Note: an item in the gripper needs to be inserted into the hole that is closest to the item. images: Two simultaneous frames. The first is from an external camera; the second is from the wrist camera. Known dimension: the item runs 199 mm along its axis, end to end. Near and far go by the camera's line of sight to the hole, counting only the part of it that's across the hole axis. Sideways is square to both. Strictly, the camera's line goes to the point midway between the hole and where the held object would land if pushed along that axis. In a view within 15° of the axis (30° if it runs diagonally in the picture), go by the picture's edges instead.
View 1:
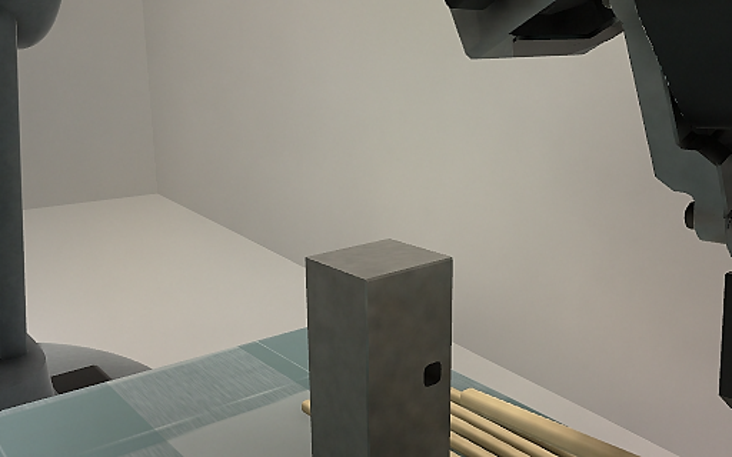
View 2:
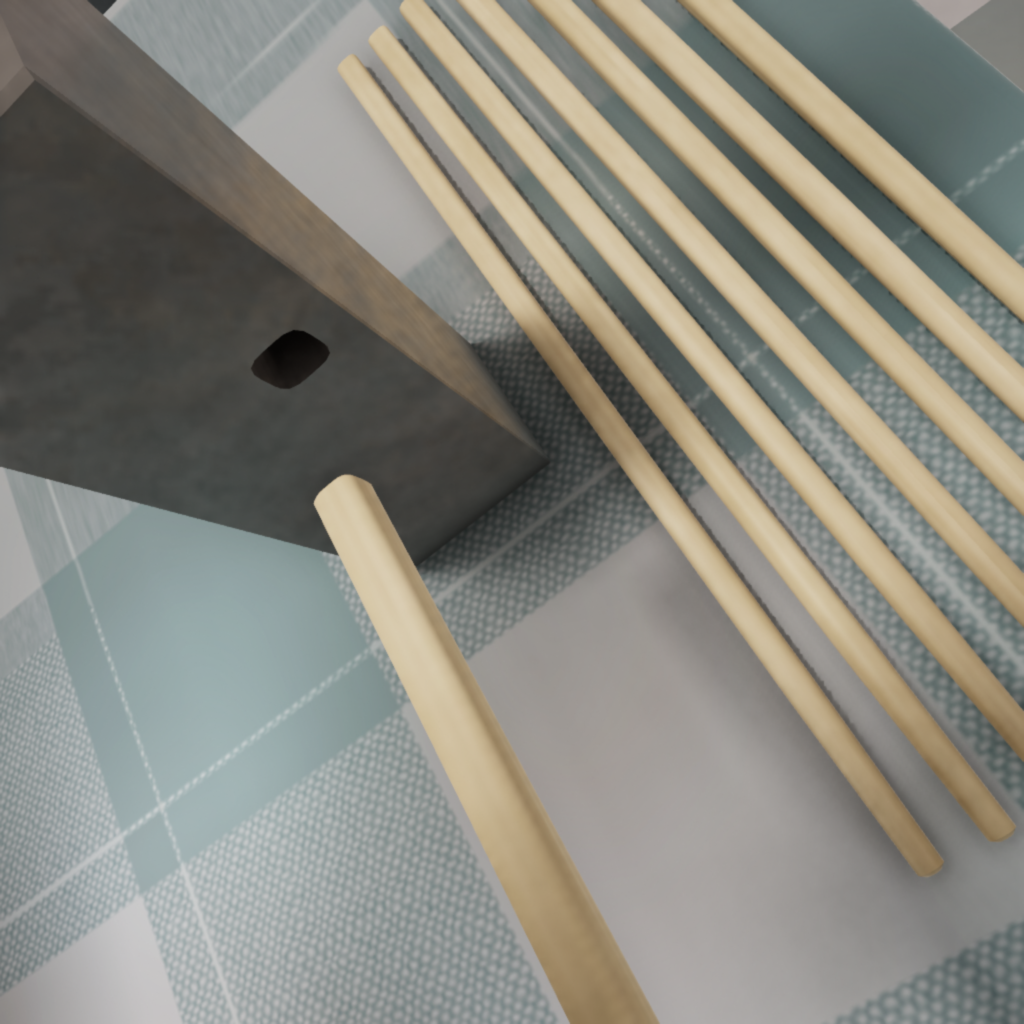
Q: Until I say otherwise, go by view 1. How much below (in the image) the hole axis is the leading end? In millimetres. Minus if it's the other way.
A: +2
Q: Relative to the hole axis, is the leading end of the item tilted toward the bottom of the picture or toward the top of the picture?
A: down
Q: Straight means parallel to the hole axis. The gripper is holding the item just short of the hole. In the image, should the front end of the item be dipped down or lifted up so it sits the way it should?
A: up
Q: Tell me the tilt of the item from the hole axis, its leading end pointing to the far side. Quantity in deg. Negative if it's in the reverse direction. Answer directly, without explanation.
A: +1
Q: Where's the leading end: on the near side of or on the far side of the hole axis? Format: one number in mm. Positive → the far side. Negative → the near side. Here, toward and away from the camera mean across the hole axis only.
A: -2
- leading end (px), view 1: x=465, y=397
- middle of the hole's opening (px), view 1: x=432, y=374
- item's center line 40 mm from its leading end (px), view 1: x=573, y=442
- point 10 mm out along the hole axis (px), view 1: x=454, y=384
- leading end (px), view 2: x=341, y=491
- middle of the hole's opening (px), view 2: x=291, y=360
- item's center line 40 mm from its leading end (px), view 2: x=519, y=838
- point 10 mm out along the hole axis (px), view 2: x=326, y=423
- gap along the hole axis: 18 mm
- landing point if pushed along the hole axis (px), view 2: x=279, y=376
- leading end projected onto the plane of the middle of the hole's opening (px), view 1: x=427, y=378
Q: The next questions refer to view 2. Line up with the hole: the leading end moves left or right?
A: right
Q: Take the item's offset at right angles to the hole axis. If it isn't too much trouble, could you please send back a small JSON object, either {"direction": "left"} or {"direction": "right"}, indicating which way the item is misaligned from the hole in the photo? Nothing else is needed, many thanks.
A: {"direction": "left"}
